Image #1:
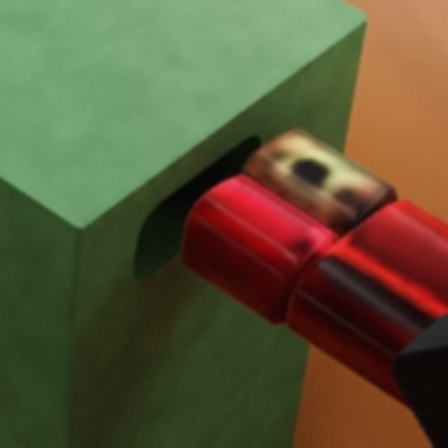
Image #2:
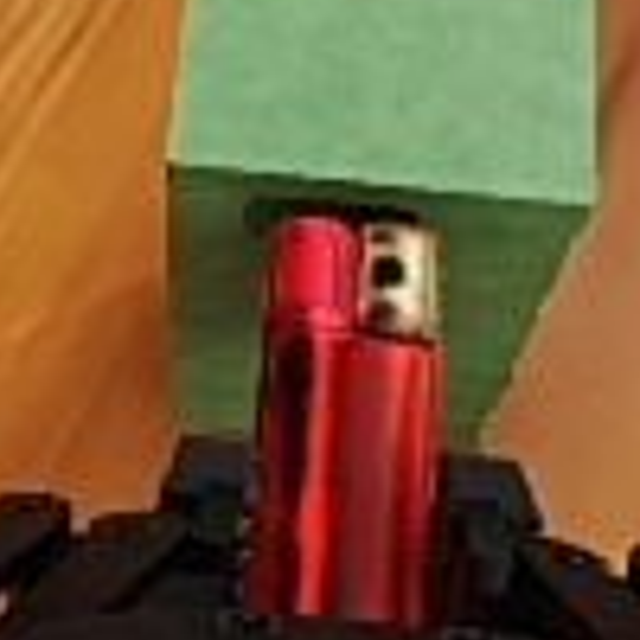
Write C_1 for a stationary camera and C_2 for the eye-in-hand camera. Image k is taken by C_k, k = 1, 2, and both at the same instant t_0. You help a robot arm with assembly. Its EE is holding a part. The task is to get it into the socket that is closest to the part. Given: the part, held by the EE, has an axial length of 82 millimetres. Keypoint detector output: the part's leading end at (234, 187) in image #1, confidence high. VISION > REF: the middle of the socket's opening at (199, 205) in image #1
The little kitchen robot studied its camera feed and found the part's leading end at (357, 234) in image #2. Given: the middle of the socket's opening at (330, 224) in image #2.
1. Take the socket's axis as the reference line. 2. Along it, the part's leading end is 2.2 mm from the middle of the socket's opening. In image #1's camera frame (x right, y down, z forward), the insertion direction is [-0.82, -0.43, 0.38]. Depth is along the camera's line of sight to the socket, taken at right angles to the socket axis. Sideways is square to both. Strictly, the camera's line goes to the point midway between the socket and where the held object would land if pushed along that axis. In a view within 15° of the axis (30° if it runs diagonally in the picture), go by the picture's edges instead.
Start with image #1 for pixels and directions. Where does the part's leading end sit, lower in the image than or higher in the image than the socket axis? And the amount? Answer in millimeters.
higher, 4 mm
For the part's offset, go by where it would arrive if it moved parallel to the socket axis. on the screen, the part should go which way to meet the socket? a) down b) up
a
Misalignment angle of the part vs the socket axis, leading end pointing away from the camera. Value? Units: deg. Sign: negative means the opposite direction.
0.6
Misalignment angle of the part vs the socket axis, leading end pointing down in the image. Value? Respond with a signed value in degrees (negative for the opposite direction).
-0.4
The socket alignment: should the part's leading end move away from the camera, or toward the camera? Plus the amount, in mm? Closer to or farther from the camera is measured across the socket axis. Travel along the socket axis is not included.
toward, 1 mm
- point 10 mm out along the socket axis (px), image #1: (267, 248)
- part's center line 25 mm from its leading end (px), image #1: (409, 298)
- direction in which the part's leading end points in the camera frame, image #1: [-0.81, -0.44, 0.39]
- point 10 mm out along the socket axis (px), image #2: (326, 295)
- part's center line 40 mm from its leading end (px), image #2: (335, 541)
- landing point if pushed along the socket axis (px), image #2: (358, 218)
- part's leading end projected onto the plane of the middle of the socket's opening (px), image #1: (219, 178)
